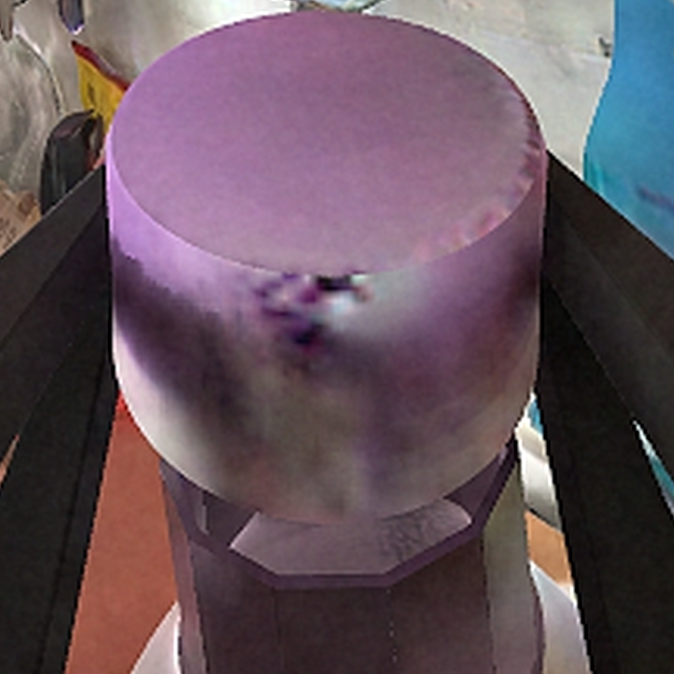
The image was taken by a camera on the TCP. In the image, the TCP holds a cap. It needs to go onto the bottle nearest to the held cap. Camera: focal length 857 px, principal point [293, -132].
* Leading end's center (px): [323, 309]
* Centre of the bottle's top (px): [337, 423]
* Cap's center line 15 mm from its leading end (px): [323, 206]
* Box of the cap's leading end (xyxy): [113, 171, 537, 527]
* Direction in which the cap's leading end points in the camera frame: [0.01, 0.94, 0.33]
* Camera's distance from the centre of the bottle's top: 12.3 cm
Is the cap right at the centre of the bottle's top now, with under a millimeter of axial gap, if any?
No
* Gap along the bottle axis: 15 mm
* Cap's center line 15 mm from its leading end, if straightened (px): [310, 189]
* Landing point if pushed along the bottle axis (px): [336, 422]
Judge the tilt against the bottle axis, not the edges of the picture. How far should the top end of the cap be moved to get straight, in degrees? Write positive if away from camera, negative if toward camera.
+13°
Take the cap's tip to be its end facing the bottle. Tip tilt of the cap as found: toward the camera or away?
As found, the tip is tilted 13° away from the camera.
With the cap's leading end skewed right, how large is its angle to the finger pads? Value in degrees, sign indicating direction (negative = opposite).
0
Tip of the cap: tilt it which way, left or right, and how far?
5° to the right
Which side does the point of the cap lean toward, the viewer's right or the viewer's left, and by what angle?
The viewer's left, 5°
